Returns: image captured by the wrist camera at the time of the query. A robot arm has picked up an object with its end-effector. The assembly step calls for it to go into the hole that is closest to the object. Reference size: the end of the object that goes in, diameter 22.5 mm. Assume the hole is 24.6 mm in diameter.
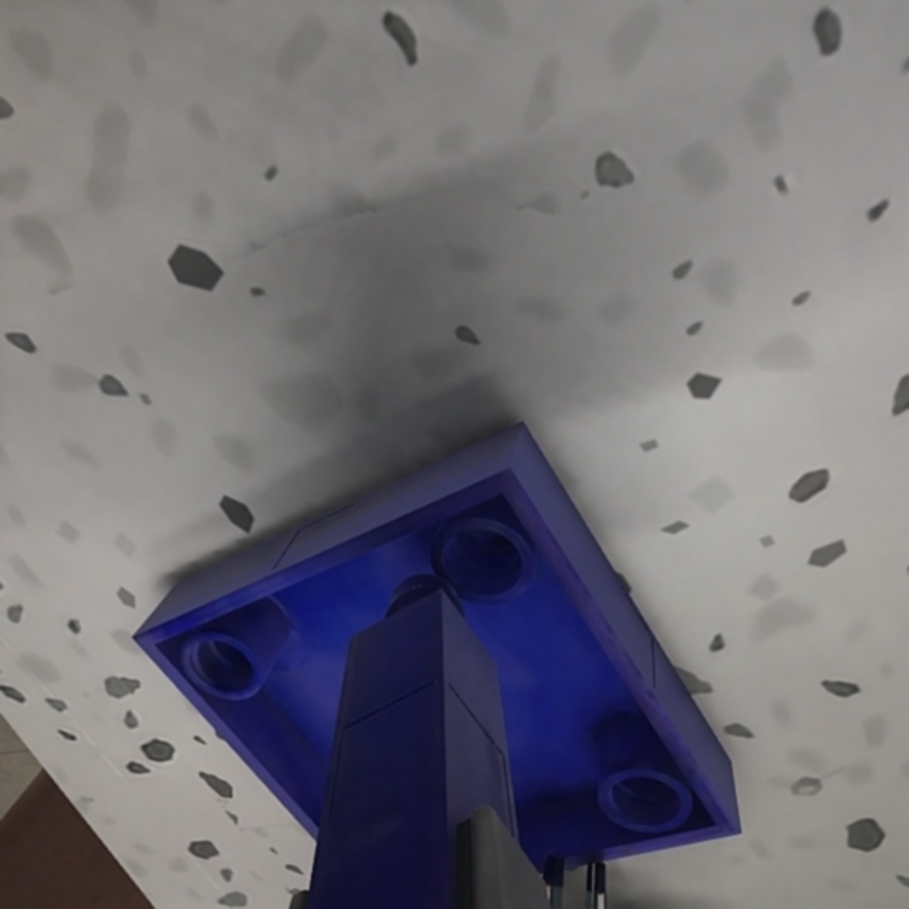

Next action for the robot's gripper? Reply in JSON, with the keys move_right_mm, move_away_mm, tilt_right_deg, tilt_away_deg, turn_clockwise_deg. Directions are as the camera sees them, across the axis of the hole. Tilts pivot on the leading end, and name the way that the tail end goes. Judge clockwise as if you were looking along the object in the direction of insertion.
{"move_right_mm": 13.2, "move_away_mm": -14.9, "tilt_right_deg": -11, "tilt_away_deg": 9, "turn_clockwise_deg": 0}
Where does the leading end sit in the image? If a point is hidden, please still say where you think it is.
(424, 600)
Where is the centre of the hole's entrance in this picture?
(481, 562)
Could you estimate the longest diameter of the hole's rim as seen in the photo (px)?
81 px
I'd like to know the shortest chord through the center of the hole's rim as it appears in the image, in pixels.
64 px
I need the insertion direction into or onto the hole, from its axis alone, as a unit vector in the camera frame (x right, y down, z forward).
[0.19, -0.46, 0.87]
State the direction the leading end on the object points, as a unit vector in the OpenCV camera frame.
[-0.03, -0.38, 0.93]
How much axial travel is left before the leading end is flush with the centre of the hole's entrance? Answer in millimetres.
7.8 mm
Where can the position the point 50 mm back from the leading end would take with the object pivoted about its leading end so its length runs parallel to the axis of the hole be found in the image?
(379, 724)
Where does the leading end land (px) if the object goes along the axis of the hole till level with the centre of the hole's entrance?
(430, 585)
